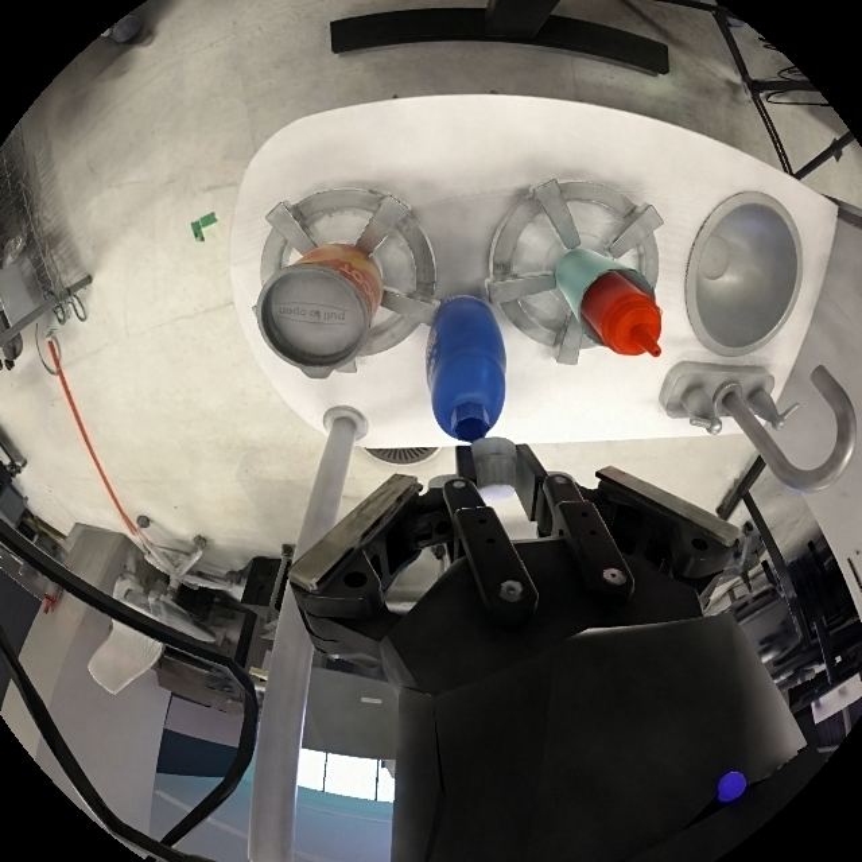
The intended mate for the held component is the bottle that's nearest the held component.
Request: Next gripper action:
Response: Tilt the held component's rear end 15 deg closer to the camera, pivoting on its leading end. Move the held component 9.1 mm left and 2.5 mm closer to the camera. Then slide it straight on.
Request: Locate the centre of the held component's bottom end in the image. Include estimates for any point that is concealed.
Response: (491, 449)
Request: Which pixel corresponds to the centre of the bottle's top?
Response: (470, 429)
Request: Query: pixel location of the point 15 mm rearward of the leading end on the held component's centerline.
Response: (494, 477)
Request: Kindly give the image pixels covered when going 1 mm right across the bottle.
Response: 1.9
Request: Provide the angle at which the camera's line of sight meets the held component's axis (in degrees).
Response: 60
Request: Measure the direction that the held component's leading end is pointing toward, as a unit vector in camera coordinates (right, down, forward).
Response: [-0.01, -0.83, 0.56]
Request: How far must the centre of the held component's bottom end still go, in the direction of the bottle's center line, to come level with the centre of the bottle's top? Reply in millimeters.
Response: 13.9 mm
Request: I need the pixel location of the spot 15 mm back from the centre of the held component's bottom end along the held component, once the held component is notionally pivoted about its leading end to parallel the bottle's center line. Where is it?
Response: (494, 472)
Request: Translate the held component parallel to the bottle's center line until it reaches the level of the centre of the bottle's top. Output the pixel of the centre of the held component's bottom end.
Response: (488, 431)
